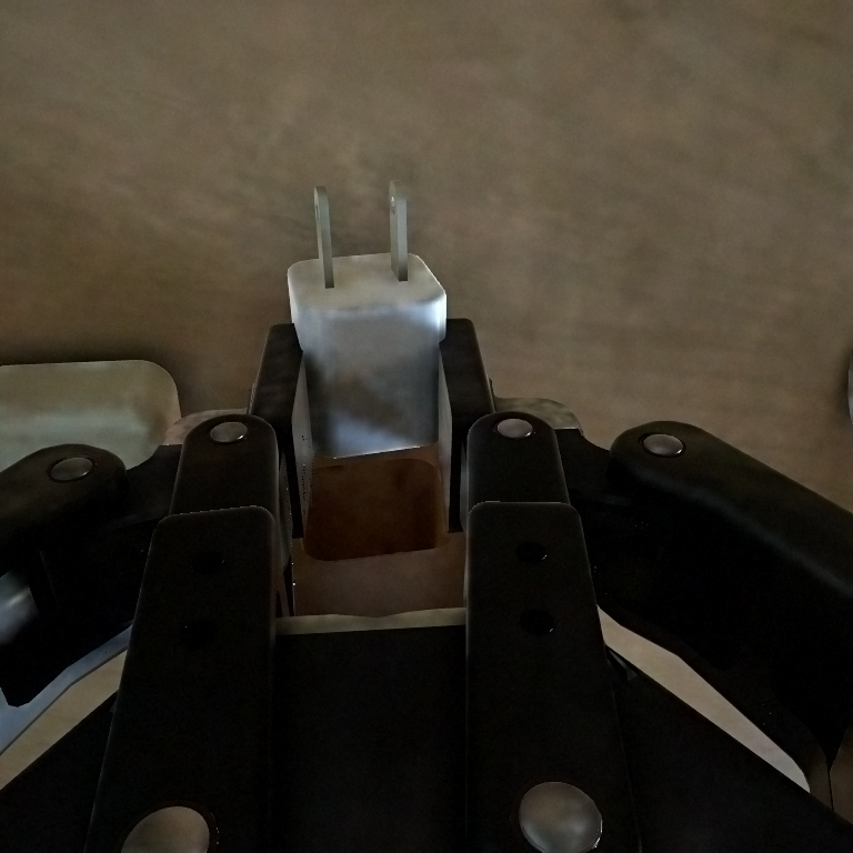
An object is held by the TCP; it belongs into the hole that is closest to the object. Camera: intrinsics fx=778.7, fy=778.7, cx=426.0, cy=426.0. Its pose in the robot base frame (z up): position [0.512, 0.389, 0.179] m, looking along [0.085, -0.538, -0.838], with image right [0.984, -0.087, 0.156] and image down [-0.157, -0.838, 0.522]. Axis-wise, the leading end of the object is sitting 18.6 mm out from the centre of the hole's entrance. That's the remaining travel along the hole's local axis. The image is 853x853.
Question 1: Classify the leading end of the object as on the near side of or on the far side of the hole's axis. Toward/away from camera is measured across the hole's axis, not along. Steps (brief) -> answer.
Leading end at [370, 419], hole at [373, 505]
Gap along the axis ≈ 18.6 mm
Pushed straight in, it lands at [373, 497]
Its miss has a component of 7.8 px to the far side
Scale that way ≈ 3.01 px/mm
Offset = 7.8 / 3.01 = 2.6 mm
So: far side

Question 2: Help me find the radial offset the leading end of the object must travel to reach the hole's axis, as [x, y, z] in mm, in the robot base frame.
[-0.4, 0.0, 2.6]

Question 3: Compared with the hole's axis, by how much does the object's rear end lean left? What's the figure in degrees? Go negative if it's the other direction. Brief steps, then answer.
Leading end at [370, 419]
30 mm back along its center line: [363, 268]
If it were straight, that would be at [364, 269]
The difference has a component of 0.9 px left
At about 5.87 px/mm, that's 0.9 / 5.87 = 0.2 mm
Its rear end leans asin(0.2 / 30) = 0° that way
So: 0

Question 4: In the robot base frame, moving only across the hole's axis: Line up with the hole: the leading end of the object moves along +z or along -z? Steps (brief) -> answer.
Move right ≈ -0.2 mm, along [0.99, -0.09, 0.07]
Move to the far side ≈ -2.6 mm, along [0.07, -0.01, -1.00]
z: -0.2 × 0.07 + -2.6 × -1.0 = 2.6 mm
So: +z

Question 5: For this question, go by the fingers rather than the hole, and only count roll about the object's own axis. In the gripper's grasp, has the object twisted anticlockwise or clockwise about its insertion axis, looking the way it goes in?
Anticlockwise

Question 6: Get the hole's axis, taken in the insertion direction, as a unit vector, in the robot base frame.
[-0.09, -1.00, 0.00]

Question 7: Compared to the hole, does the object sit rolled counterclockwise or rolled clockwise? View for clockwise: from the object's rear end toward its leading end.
counterclockwise

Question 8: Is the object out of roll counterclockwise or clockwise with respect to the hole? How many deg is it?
counterclockwise, 4 deg

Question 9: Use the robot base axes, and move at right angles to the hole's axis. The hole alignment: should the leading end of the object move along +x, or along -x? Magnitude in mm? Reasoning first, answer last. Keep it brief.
Move right ≈ -0.2 mm, along [0.99, -0.09, 0.07]
Move to the far side ≈ -2.6 mm, along [0.07, -0.01, -1.00]
x: -0.2 × 0.99 + -2.6 × 0.07 = -0.4 mm
So: -x, 0.4 mm

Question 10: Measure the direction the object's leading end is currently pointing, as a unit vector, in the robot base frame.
[-0.09, -1.00, 0.01]
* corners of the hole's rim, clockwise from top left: [295, 469], [431, 455], [461, 545], [302, 564]
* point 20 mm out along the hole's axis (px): [369, 420]
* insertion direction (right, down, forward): [0.00, 0.85, 0.53]
